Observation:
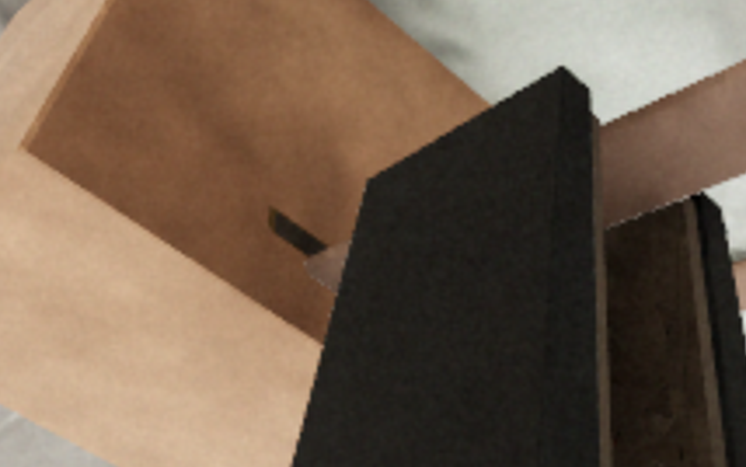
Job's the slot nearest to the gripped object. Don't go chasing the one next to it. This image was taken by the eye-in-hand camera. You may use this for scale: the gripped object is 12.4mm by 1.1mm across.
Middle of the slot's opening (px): (317, 250)
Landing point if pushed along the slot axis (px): (323, 298)
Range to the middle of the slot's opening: 13.1 cm
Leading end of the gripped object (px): (335, 292)
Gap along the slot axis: 2.2 mm
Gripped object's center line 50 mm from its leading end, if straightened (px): (695, 118)
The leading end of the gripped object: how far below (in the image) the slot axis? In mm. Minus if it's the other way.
5.4
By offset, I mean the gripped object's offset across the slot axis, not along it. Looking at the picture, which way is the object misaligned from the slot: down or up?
Down
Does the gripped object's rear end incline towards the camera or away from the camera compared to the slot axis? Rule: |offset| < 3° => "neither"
neither
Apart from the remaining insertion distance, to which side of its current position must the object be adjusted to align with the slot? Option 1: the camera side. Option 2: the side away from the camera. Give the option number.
2
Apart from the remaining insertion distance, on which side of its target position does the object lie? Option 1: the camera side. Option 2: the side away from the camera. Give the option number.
1
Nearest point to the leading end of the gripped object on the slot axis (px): (329, 244)
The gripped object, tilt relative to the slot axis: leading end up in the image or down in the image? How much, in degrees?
Up, 2.3°
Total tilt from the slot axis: 2.8°
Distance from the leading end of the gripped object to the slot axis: 5.8 mm
